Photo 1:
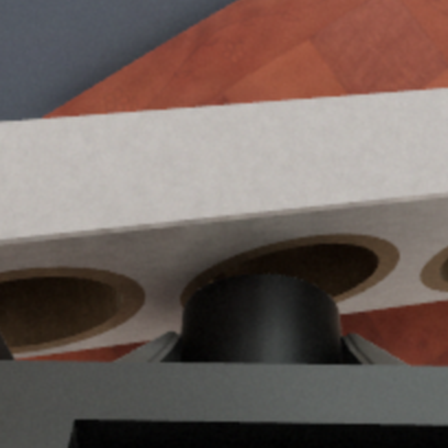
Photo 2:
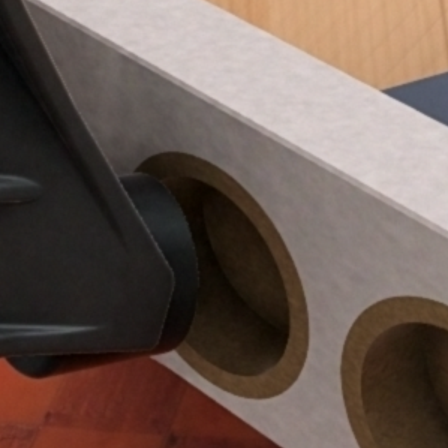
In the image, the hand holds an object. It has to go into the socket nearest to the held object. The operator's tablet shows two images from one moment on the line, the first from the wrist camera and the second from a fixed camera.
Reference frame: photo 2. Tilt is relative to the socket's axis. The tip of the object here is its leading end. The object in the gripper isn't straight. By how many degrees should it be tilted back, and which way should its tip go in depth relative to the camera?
1.6°, tip away from the camera
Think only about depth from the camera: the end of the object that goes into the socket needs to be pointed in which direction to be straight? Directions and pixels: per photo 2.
Away from the camera
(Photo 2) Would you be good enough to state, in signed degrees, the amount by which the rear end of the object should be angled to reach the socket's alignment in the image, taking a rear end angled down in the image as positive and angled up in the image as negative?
+16.3°
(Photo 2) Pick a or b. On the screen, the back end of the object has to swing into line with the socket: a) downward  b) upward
a
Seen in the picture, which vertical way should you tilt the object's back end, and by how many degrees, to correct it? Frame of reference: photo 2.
Down, 16.3°
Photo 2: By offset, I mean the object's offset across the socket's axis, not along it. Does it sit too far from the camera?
Yes.
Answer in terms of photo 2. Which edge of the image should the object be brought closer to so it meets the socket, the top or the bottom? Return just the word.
bottom
